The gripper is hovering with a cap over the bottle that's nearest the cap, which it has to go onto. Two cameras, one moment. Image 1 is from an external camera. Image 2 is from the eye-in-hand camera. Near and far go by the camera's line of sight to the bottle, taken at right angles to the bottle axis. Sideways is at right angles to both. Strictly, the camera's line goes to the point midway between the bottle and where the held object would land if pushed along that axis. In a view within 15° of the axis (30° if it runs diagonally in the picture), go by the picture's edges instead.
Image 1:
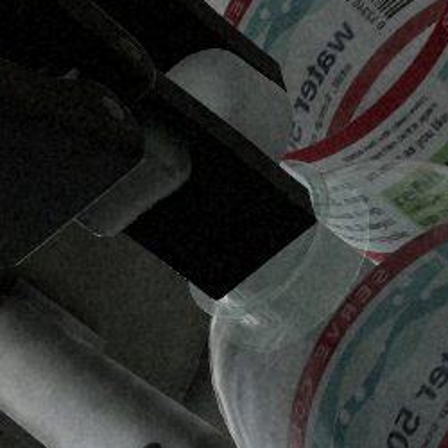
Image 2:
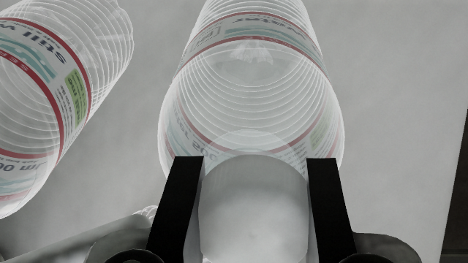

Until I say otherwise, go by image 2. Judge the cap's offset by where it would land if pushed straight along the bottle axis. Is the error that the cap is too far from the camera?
No

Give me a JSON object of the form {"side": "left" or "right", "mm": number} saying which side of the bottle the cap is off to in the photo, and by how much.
{"side": "right", "mm": 1.7}

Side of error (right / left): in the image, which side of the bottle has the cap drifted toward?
Right

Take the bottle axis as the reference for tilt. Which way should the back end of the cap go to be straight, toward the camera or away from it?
Toward the camera, by 2°.

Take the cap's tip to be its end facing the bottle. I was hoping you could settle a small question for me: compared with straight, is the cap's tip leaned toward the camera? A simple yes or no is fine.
Yes

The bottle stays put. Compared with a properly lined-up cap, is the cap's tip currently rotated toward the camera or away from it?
The tip is rotated 2° toward the camera.
